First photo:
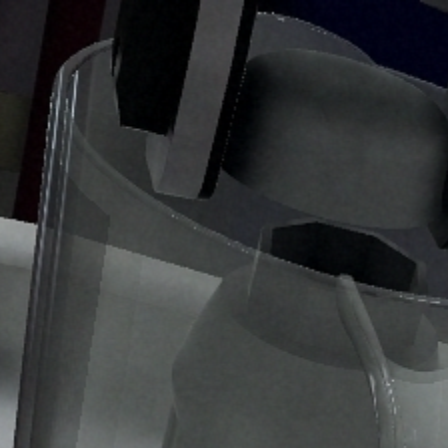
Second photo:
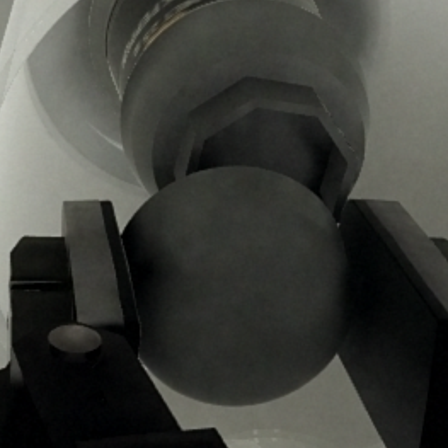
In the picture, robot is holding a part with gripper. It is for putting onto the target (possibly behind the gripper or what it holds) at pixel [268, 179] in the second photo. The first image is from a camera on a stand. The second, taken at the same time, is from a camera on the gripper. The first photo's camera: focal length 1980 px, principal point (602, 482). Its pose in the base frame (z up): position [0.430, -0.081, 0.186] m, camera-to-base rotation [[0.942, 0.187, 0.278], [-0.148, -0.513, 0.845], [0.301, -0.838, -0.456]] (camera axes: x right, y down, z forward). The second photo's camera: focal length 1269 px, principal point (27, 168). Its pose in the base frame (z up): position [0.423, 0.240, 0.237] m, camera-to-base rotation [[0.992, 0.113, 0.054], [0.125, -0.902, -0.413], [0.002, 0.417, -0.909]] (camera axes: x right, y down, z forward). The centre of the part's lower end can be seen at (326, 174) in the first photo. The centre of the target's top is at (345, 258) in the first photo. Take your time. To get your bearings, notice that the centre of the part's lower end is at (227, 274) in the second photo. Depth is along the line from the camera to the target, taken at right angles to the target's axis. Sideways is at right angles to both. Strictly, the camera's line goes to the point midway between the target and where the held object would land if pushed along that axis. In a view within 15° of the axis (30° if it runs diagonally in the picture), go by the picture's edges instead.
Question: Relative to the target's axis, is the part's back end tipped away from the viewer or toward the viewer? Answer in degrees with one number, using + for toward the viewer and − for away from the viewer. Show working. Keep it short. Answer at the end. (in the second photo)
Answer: Leading end at (227, 274)
10 mm back along its center line: (241, 312)
If it were straight, that would be at (239, 314)
The difference has a component of 1.0 px toward the viewer
At about 6.86 px/mm, that's 1.0 / 6.86 = 0.1 mm
Its back end leans asin(0.1 / 10) = 1° that way, so its leading end points away from the viewer
=> 1

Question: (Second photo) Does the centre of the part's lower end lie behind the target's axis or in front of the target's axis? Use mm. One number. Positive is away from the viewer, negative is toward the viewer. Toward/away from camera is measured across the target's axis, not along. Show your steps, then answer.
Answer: The second photo: leading end at (227, 274), target at (268, 179)
The first photo: leading end at (326, 174), target at (345, 258)
Let g be the gap along the axis, d the offset away from the second photo's camera, and s the offset to the right in the second photo
s ≈ -9.4 mm
In the second photo it looks 9.6 mm out along the axis: 0.46 g + 0.89 d + 0.05 s = 9.6
In the first photo it looks 9.8 mm out along the axis: 0.92 g - 0.32 d + 0.24 s = 9.8
Solving: g = 14.4 mm, d = 3.8 mm
=> 3.8

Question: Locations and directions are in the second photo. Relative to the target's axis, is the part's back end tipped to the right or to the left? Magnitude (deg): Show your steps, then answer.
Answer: Leading end at (227, 274)
10 mm back along its center line: (241, 312)
If it were straight, that would be at (239, 314)
The difference has a component of 2.7 px to the right
At about 8.07 px/mm, that's 2.7 / 8.07 = 0.3 mm
Its back end leans asin(0.3 / 10) = 2° that way, so its leading end points to the left
=> Right, 2°
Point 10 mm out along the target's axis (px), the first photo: (363, 192)
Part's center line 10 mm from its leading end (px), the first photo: (346, 102)
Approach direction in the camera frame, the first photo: [-0.30, 0.84, 0.46]
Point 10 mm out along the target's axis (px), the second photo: (281, 211)
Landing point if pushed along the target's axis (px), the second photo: (213, 224)
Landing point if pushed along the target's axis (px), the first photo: (300, 273)

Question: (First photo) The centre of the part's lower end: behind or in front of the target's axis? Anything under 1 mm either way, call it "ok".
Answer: In front
